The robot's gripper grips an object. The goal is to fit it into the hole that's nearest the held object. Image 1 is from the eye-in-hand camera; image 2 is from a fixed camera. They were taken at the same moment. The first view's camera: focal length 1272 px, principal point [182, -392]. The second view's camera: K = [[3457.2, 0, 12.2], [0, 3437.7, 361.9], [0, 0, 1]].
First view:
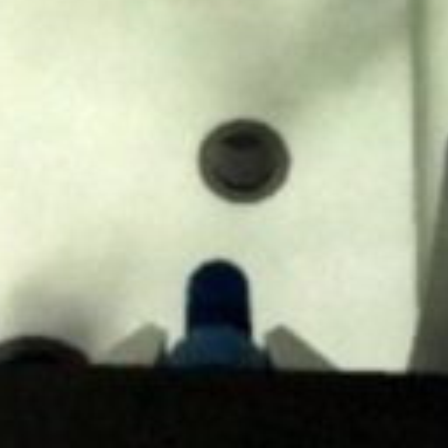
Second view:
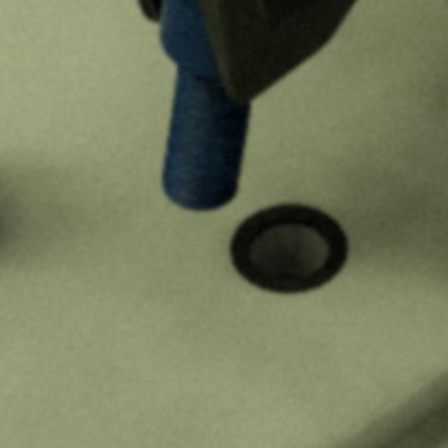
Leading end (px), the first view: [218, 289]
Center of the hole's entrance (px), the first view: [243, 162]
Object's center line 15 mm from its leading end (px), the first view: [216, 354]
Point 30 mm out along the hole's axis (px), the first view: [247, 314]
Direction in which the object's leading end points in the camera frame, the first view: [0.04, 0.02, 1.00]
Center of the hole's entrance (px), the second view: [288, 248]
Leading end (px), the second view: [199, 185]
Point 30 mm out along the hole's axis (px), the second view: [284, 61]
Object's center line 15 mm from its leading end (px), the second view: [213, 79]
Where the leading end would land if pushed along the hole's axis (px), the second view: [203, 268]
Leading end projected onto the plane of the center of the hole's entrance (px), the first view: [218, 221]
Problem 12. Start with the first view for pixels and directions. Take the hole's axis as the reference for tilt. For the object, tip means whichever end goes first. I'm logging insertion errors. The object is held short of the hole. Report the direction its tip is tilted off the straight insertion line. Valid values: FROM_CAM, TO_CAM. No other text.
FROM_CAM
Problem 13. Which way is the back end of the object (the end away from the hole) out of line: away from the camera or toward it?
Toward it
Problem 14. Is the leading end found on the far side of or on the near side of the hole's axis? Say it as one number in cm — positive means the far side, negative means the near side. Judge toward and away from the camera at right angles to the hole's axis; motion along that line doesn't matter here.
0.91
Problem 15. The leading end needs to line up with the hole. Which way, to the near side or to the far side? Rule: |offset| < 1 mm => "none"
Near side
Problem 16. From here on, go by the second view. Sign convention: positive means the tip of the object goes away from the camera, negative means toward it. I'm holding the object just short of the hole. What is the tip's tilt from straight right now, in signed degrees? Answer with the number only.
-7
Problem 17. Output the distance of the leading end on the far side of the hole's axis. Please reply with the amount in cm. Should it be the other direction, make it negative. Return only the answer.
-0.25
